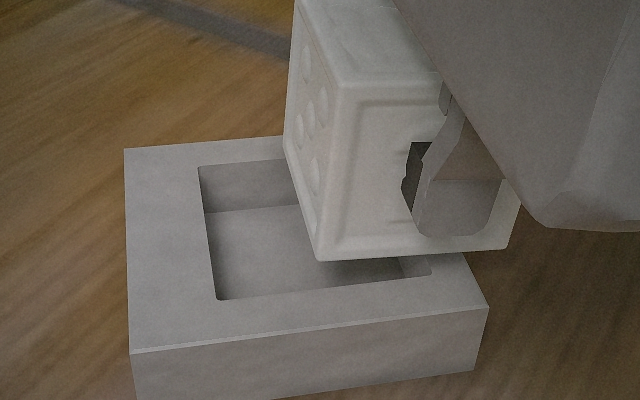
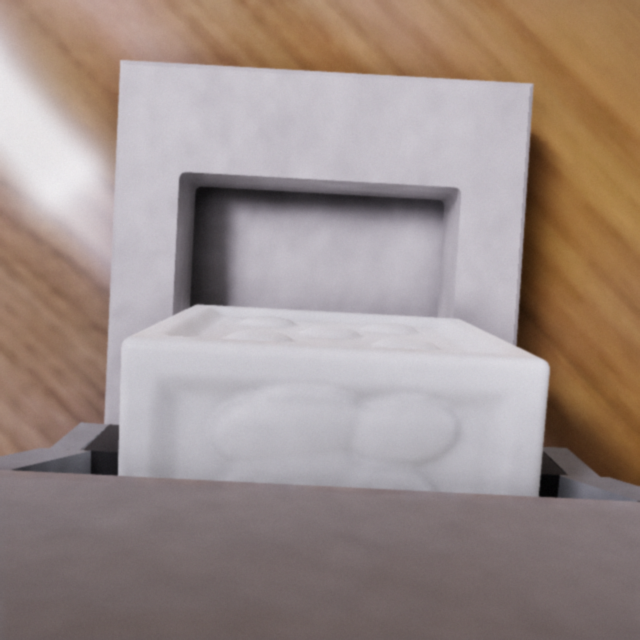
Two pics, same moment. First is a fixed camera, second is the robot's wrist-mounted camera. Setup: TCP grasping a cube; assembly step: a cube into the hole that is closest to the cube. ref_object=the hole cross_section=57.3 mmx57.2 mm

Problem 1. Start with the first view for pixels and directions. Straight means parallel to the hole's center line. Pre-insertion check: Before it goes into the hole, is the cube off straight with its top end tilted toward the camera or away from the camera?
Its top end is tilted 1.6° away from the camera.

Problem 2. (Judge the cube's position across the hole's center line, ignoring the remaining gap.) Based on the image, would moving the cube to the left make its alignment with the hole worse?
No

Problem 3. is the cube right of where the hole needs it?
yes

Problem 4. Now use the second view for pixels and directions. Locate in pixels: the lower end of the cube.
(320, 443)

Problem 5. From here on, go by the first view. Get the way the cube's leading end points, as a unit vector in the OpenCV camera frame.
[-0.10, 0.78, 0.61]

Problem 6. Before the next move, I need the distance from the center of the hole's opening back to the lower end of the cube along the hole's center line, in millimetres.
2.4

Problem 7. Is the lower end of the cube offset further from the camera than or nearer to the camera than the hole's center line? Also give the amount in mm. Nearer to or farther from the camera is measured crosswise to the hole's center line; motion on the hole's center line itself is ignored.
9.7 mm further

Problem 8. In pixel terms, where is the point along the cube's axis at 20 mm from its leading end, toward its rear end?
(398, 138)

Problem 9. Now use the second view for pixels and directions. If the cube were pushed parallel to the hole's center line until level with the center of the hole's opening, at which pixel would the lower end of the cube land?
(320, 441)

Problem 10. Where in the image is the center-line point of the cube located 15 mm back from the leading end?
(321, 466)

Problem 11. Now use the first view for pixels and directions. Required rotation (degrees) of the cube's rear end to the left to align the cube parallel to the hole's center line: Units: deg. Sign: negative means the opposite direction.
3.3

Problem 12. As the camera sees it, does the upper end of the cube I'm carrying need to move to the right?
No

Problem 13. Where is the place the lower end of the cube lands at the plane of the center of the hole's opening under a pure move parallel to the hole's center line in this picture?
(386, 201)

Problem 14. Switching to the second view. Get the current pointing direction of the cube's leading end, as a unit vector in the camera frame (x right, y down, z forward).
[-0.01, -0.10, 0.99]

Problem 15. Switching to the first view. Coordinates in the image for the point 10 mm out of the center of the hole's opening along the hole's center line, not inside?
(307, 189)

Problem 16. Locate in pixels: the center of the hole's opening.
(306, 216)

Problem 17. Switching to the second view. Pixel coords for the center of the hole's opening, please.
(312, 321)

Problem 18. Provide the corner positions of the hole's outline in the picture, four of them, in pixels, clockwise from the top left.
(179, 171), (461, 187), (444, 467), (165, 452)

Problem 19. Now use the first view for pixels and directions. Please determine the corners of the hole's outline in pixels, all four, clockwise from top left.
(197, 166), (377, 149), (433, 275), (216, 301)

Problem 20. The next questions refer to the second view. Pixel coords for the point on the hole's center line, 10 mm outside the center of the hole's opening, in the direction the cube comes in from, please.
(312, 323)

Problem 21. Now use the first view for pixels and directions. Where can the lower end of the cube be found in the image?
(387, 195)
